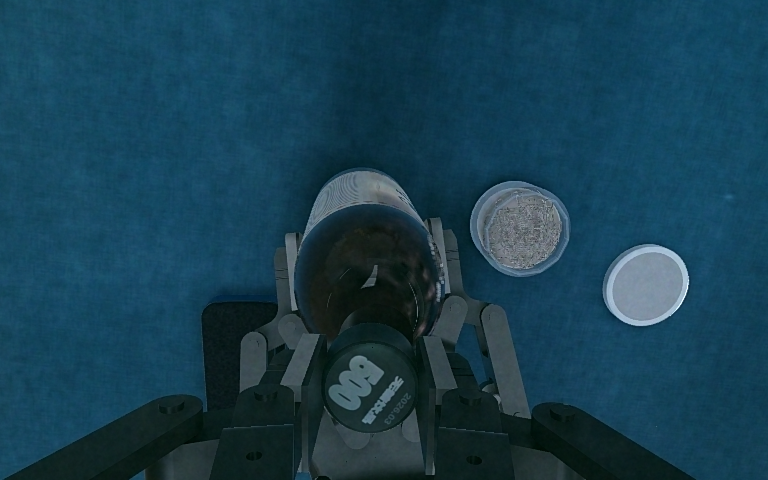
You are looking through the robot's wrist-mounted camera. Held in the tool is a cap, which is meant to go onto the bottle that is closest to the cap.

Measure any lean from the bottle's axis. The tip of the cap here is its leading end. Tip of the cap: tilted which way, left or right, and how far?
3° to the right
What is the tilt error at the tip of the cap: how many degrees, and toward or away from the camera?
4° away from the camera
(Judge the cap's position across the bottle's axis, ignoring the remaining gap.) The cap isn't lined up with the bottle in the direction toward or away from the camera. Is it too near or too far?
Too far
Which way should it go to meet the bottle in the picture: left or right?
Right
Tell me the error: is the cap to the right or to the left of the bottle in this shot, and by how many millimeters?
To the left, 2 millimeters
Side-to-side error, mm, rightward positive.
-2 mm
